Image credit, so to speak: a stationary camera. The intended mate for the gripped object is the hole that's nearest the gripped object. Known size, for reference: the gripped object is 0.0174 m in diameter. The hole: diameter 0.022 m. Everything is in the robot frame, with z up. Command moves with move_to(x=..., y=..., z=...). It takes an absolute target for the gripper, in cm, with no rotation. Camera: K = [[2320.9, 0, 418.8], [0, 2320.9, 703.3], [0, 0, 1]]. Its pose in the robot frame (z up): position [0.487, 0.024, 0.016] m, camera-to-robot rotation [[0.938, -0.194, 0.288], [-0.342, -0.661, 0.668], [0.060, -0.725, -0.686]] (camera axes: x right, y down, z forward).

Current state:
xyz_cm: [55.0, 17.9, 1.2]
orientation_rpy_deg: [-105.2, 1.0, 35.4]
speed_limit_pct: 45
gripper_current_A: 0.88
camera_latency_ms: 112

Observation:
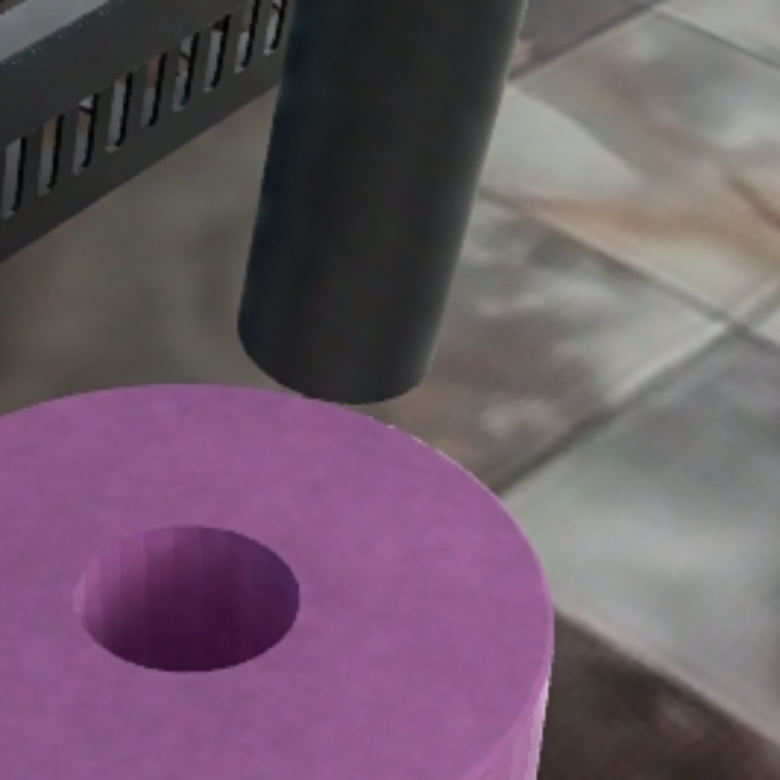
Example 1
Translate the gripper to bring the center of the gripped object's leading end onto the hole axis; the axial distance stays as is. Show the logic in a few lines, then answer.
Now at [55.0, 17.9, 1.2]
Move by [-1.2, 0.7, 0.0]
x: 55.0 - 1.2 = 53.8
y: 17.9 + 0.7 = 18.6
z: 1.2 + 0.0 = 1.2
Final answer: move_to(x=53.8, y=18.6, z=1.2)

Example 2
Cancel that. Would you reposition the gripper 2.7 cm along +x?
move_to(x=57.7, y=17.9, z=1.2)
